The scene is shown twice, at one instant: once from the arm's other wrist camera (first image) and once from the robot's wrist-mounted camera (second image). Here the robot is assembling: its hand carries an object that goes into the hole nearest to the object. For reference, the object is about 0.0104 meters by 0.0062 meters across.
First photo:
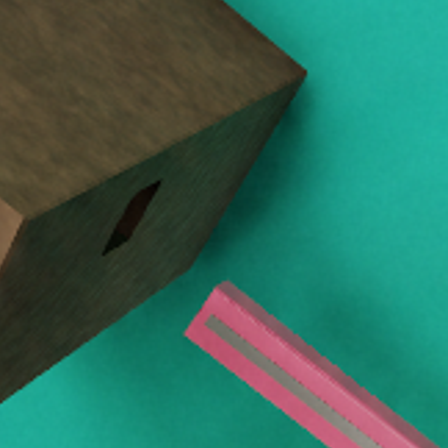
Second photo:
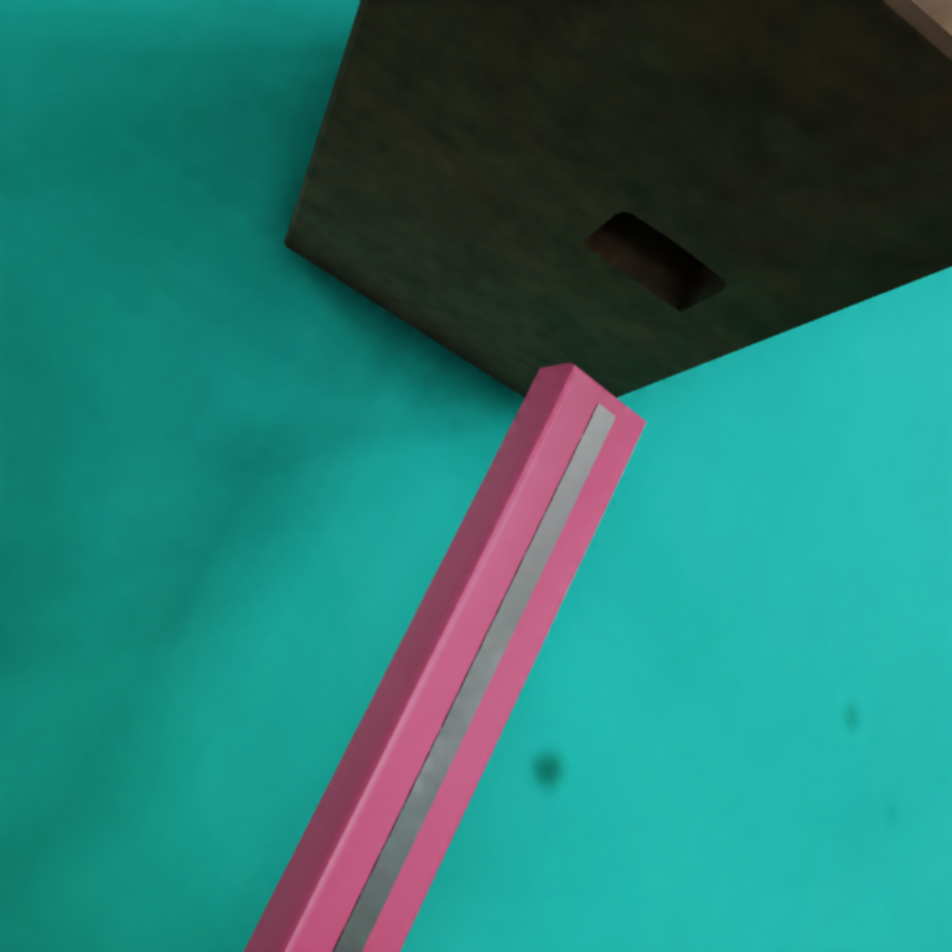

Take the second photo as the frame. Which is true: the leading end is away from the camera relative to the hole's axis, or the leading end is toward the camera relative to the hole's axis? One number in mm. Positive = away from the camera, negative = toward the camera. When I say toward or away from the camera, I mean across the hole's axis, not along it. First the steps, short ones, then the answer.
The second photo: leading end at (595, 394), hole at (654, 262)
The first photo: leading end at (204, 307), hole at (131, 218)
Let g be the gap along the axis, d the offset away from the second photo's camera, and s the offset to the right in the second photo
s ≈ 0.5 mm
In the second photo it looks 13.5 mm out along the axis: 0.85 g + 0.52 d = 13.5
In the first photo it looks 3.9 mm across the axis (down is positive): -0.79 d - 0.61 s = 3.9
Solving: g = 19.1 mm, d = -5.3 mm
Answer: -5.3
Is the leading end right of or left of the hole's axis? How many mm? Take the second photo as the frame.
0.5 mm right
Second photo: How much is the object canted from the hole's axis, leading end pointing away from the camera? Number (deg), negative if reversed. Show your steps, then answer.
Leading end at (595, 394)
50 mm back along its center line: (351, 896)
If it were straight, that would be at (348, 896)
The difference has a component of 1.2 px away from the camera
At about 2.86 px/mm, that's 1.2 / 2.86 = 0.4 mm
Its rear end leans asin(0.4 / 50) = 0° that way
Answer: 0
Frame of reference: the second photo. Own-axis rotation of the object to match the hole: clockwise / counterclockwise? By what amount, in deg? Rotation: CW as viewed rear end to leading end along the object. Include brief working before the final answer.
Across its leading end, its midline runs from (557, 364) to (631, 422)
Matched to the hole, that would run from (551, 366) to (637, 421)
So it's rolled about 12° clockwise
Answer: 12° counterclockwise
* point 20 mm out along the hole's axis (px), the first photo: (226, 294)
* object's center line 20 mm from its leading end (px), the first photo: (300, 382)
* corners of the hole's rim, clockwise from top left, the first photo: (132, 194), (164, 177), (129, 239), (98, 259)
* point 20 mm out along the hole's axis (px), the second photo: (578, 417)
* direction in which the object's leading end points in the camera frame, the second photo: [0.44, -0.87, 0.24]
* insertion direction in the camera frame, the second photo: [0.45, -0.86, 0.25]
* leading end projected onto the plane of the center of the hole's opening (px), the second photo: (671, 239)
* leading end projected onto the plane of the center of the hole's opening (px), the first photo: (112, 233)
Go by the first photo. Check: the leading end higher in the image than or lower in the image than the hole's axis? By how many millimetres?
3.9 mm lower
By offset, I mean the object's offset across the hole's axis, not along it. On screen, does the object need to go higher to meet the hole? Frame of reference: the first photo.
Yes
